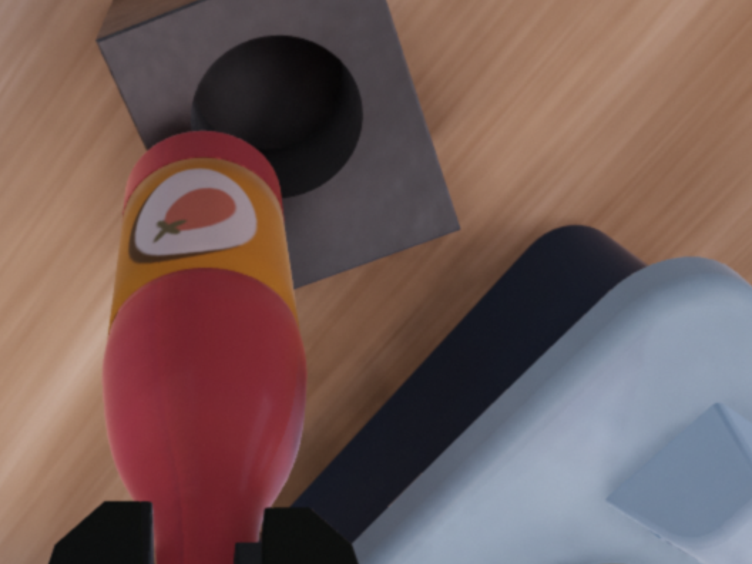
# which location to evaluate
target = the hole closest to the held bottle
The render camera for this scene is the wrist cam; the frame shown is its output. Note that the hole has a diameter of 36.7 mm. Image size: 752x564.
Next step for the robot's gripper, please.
Swing the held bottle's back end 8 degrees to the near side, pivoting on its leading end. Move the held bottle 17.3 mm right and 13.9 mm to the near side. Then guide it straight in.

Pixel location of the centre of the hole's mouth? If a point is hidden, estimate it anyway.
[276, 119]

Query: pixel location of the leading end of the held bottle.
[203, 195]

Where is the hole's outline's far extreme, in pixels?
[283, 198]

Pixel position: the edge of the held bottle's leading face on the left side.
[126, 202]

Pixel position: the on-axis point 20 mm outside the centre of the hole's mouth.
[284, 154]

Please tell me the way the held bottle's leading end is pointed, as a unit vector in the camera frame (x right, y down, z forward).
[-0.06, -0.50, 0.86]

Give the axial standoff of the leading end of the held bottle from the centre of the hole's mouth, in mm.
4.0 mm

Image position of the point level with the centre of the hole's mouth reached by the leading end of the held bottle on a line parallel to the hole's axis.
[203, 187]
